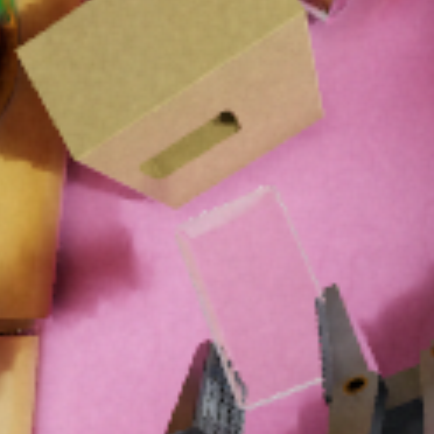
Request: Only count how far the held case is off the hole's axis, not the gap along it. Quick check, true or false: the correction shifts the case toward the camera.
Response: False
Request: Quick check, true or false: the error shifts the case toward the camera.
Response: True
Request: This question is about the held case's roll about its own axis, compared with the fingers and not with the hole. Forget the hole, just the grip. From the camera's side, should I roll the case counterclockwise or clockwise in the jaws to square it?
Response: counterclockwise
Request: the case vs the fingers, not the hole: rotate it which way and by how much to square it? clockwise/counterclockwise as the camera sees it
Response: counterclockwise, 8°
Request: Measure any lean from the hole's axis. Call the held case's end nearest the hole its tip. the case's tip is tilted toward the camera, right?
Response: no
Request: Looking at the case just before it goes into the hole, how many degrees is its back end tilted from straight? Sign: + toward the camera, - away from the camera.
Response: +6°
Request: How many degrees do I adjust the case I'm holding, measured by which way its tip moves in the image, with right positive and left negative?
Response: -8°
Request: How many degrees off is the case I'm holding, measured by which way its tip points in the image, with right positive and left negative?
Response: 8°
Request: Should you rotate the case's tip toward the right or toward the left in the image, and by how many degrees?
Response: Toward the left, 8°
